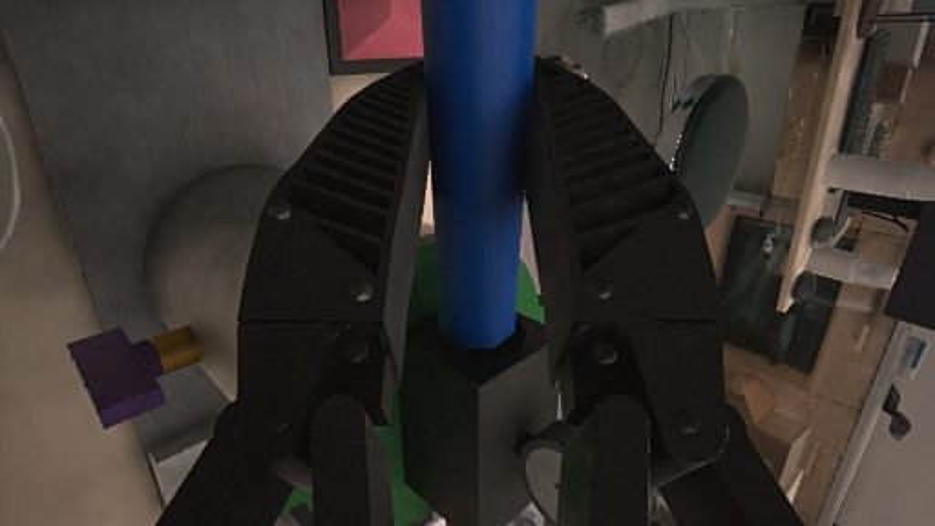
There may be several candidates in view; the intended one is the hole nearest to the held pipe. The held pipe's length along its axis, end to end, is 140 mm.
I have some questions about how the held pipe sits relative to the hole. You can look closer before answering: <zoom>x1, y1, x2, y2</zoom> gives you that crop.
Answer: <zoom>160, 40, 630, 510</zoom>
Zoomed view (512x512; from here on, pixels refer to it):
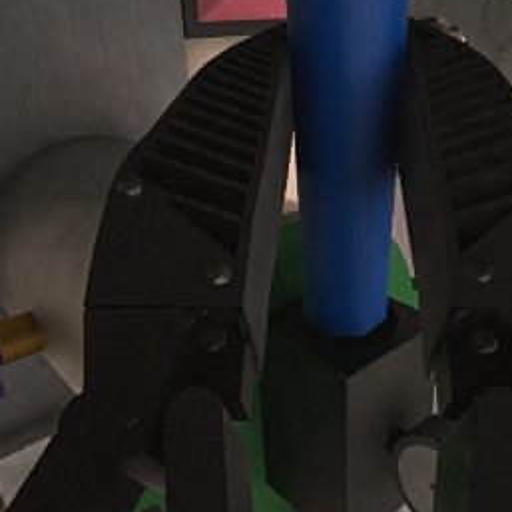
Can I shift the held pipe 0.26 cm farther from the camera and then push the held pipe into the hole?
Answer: Not yet. Swing the held pipe's rear end 15° farther from the camera, pivoting on its leading end. Then make that move, and guide it straight in.
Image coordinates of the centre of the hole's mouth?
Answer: [346, 319]
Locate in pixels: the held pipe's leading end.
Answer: [345, 309]
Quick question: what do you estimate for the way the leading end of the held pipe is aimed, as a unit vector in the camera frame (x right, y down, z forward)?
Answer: [0.01, 0.77, 0.63]
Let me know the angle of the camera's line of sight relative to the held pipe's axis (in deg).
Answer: 44
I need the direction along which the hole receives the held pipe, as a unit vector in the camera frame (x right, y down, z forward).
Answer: [0.00, 0.91, 0.41]
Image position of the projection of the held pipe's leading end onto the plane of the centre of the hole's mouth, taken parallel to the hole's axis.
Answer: [345, 324]
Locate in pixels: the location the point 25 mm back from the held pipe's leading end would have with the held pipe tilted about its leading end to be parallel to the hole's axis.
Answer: [346, 226]
